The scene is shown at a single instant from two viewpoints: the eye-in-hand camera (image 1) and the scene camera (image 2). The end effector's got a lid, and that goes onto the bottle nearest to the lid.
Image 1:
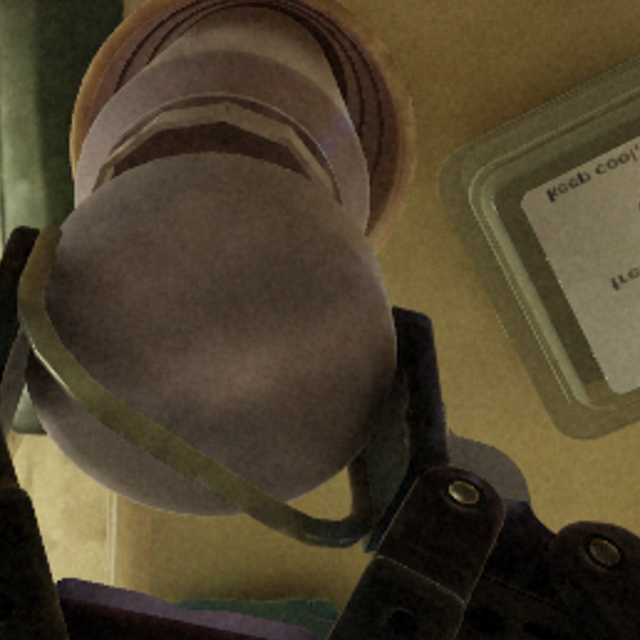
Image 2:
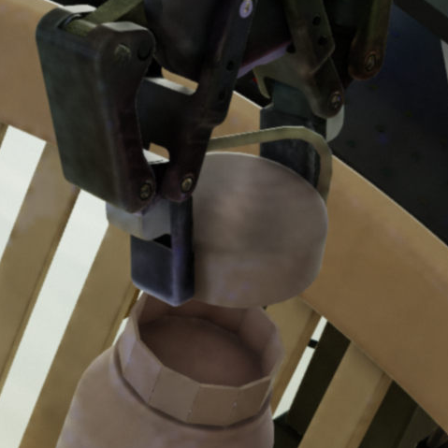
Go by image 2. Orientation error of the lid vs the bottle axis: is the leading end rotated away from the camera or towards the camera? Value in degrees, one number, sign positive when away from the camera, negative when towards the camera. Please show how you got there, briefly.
If it were straight, the lid would be seen about 51° from end-on
It's seen about 53° from end-on
Its rear end leans 53 - 51 = 2° away from the camera, so its leading end points towards the camera
Final answer: -2
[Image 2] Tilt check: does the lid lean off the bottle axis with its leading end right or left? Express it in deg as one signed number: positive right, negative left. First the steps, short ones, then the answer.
Leading end at (229, 250)
30 mm back along its center line: (241, 174)
If it were straight, that would be at (256, 180)
The difference has a component of 16.4 px left
At about 3.2 px/mm, that's 16.4 / 3.2 = 5.1 mm
Its rear end leans asin(5.1 / 30) = 10° that way, so its leading end points right
Final answer: 10
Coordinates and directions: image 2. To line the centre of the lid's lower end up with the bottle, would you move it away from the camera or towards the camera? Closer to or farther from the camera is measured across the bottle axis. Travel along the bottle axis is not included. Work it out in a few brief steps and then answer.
Image 2: leading end at (229, 250), bottle at (208, 332)
Image 1: leading end at (210, 316), bottle at (208, 245)
Let g be the gap along the axis, d the offset away from image 2's camera, and s the offset to the right in image 2
s ≈ -3.2 mm
In image 2 it looks 26.7 mm out along the axis: 0.76 g + 0.65 d = 26.7
In image 1 it looks 3.1 mm across the axis (right is positive): -0.88 d - 0.48 s = 3.1
Solving: g = 36.7 mm, d = -1.8 mm
Final answer: Away
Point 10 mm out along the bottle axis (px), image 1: (205, 259)
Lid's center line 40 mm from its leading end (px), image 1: (200, 452)
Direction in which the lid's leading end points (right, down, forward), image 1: [0.06, -0.45, 0.89]
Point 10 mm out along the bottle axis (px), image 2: (217, 310)
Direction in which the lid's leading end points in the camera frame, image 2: [-0.11, 0.79, 0.60]
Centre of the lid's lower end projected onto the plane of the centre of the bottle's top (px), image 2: (198, 331)
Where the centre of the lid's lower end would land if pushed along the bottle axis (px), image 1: (221, 258)
